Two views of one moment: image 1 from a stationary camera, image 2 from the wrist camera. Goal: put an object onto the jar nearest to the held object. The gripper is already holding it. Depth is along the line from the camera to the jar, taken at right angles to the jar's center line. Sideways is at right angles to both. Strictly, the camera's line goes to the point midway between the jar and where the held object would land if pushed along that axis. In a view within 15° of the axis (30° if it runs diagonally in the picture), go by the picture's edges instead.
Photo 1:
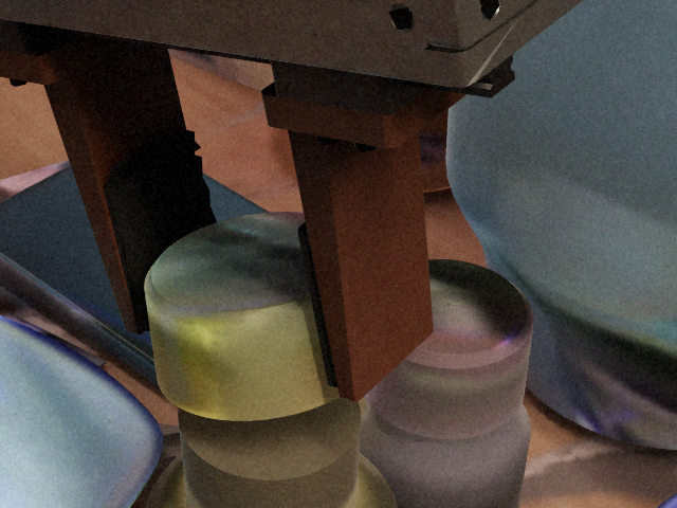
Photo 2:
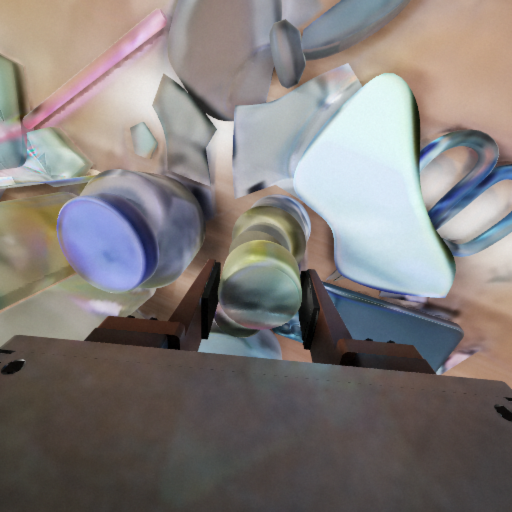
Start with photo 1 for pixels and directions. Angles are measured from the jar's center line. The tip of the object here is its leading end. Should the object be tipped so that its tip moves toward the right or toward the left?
Its tip should move toward the left.
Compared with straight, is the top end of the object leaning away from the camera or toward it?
Away
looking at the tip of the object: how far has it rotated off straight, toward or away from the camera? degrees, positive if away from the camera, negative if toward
-12°
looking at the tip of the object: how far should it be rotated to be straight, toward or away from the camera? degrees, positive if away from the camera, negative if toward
+12°
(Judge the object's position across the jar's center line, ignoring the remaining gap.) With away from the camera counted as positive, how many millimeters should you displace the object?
-8.5 mm
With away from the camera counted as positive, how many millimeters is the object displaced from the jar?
8.5 mm
